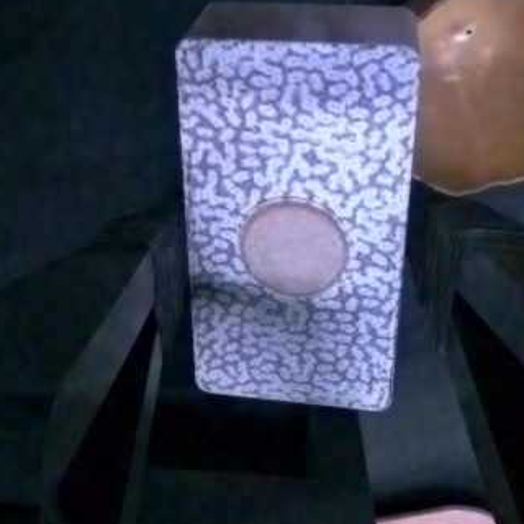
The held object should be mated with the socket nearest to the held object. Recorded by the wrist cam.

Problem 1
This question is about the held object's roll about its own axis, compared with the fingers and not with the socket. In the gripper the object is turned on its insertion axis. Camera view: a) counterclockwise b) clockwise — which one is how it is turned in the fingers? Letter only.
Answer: b
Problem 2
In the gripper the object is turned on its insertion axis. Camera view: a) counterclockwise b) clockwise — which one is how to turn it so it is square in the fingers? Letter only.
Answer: a
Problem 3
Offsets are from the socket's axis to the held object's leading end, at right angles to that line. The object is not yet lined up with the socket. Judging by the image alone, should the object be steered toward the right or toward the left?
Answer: Toward the left
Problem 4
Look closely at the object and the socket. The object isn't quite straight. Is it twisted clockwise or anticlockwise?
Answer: clockwise
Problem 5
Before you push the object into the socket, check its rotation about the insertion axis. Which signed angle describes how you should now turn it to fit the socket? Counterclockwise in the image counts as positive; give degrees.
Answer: +9°
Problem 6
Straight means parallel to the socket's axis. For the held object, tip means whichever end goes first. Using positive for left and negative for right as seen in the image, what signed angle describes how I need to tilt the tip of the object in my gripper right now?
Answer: 6°
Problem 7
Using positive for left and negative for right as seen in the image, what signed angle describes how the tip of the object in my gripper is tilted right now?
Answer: -6°
